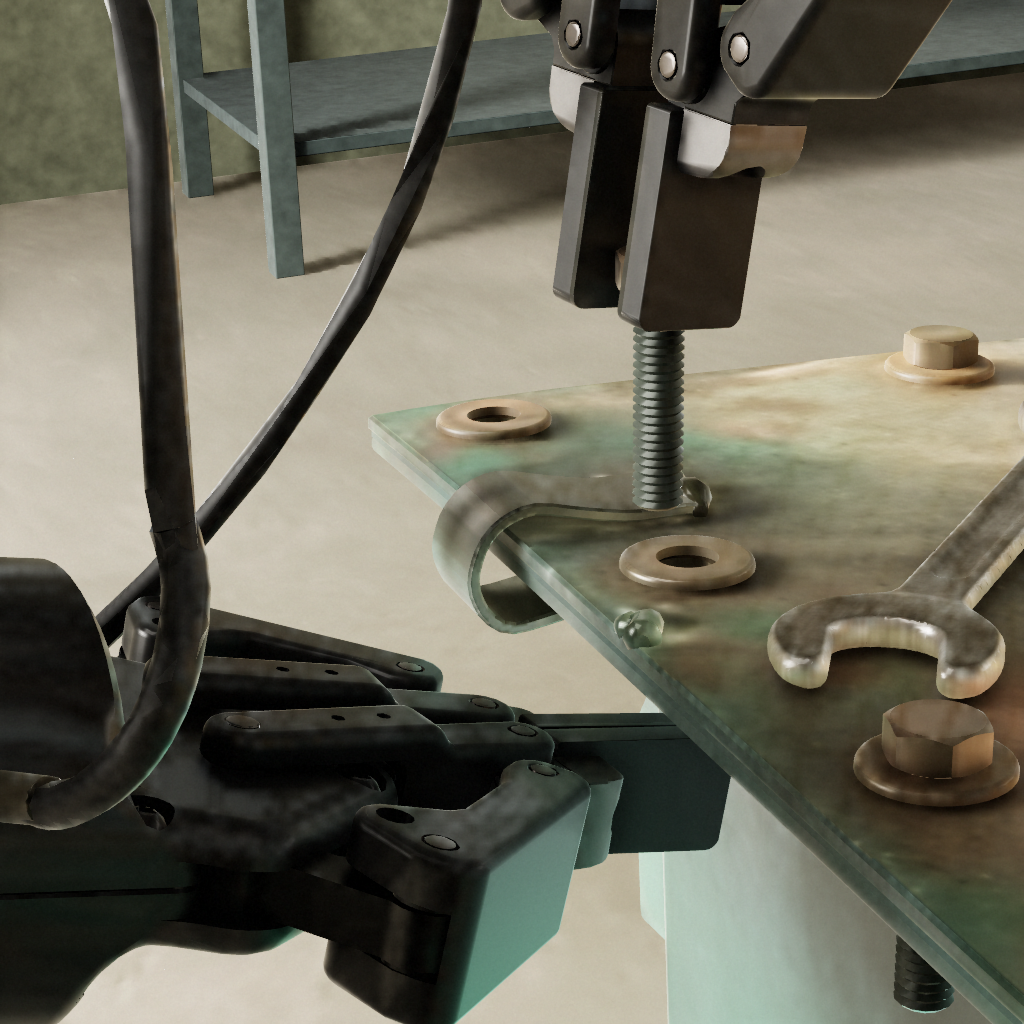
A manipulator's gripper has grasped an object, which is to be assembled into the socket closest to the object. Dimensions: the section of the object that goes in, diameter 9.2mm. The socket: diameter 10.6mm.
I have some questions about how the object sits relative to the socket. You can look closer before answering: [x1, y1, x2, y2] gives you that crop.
[470, 260, 830, 620]
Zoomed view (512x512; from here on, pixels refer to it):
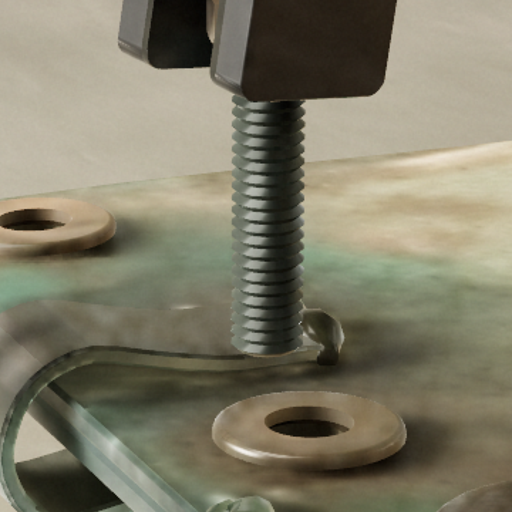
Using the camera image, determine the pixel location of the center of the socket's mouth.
(309, 422)
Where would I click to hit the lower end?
(267, 347)
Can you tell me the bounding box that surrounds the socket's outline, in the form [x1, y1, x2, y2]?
[264, 406, 354, 438]
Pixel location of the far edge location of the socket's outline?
(309, 406)
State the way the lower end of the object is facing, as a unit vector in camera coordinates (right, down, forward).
[0.01, 0.94, 0.35]
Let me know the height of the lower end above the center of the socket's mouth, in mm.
7.0 mm
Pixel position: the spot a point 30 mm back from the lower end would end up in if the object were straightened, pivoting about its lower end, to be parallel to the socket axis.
(270, 116)
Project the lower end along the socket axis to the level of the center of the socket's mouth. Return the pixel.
(266, 399)
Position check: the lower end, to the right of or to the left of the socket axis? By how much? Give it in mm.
left, 5.4 mm
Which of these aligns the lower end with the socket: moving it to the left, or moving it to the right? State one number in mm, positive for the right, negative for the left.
5.4
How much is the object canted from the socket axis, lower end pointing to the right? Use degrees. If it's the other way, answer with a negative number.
0
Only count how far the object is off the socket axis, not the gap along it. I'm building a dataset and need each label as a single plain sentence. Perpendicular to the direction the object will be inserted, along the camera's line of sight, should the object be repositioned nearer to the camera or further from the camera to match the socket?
It should be repositioned nearer to the camera.
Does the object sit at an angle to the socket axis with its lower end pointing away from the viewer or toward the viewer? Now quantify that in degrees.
away, 1°
